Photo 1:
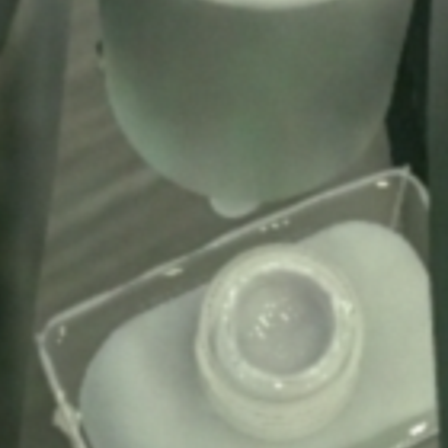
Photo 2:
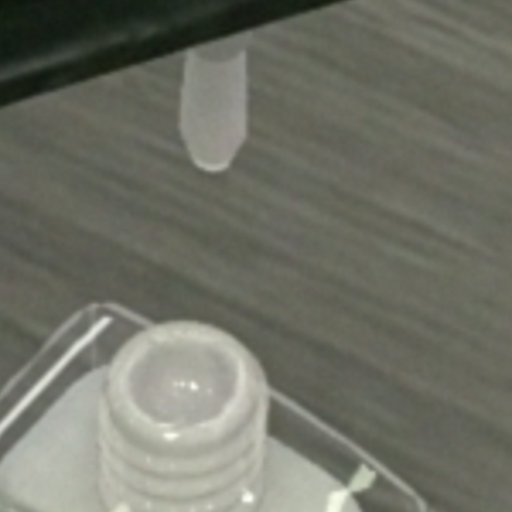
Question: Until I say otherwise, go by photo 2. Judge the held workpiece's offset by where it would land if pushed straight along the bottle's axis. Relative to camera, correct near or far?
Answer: Near
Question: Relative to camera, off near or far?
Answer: Far
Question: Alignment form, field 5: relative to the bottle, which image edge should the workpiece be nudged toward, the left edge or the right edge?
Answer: Left edge
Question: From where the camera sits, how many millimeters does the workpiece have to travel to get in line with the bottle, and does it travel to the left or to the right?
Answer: 1.5 mm, to the left
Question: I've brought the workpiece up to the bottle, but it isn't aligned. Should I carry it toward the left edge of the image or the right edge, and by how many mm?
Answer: The left edge, 1.5 mm
